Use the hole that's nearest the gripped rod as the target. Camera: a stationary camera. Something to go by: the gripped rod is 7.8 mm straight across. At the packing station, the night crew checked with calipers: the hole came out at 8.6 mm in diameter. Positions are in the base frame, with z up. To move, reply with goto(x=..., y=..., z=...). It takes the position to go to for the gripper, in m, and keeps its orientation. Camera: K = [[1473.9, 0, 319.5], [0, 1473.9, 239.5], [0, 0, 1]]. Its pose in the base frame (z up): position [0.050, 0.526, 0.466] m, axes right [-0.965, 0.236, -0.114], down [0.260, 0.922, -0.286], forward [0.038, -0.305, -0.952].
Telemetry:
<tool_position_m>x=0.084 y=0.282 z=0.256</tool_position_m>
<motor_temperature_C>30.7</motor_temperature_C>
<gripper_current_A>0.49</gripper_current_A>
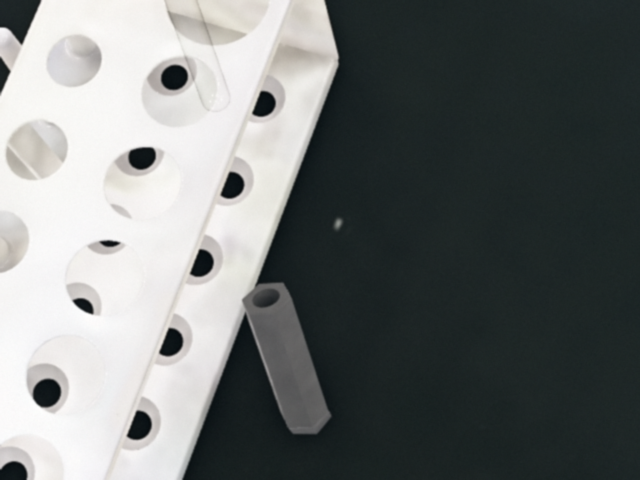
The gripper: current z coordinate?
0.256
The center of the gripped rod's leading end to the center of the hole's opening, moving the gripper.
goto(x=0.089, y=0.319, z=0.196)
